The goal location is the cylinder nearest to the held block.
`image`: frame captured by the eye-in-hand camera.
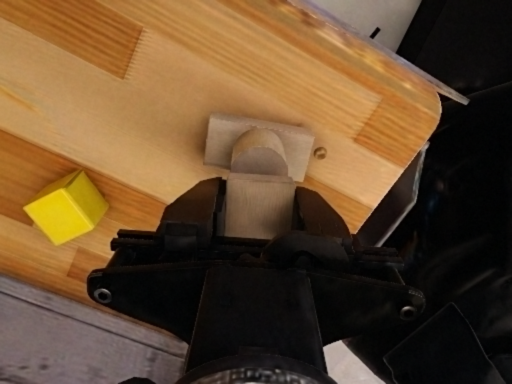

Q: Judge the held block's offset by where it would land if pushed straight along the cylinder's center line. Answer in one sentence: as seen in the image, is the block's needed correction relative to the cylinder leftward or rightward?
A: Its needed correction is rightward.

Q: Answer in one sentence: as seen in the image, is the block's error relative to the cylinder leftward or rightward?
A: Its error is leftward.

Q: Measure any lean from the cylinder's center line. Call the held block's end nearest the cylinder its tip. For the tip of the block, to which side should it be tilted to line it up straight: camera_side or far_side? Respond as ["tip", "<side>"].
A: ["tip", "camera_side"]

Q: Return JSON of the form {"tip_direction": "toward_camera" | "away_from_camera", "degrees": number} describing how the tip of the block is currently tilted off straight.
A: {"tip_direction": "away_from_camera", "degrees": 14}

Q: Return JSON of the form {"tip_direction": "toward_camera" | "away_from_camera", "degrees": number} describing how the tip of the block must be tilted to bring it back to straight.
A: {"tip_direction": "toward_camera", "degrees": 14}

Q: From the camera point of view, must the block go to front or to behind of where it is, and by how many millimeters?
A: To front, 8.9 mm
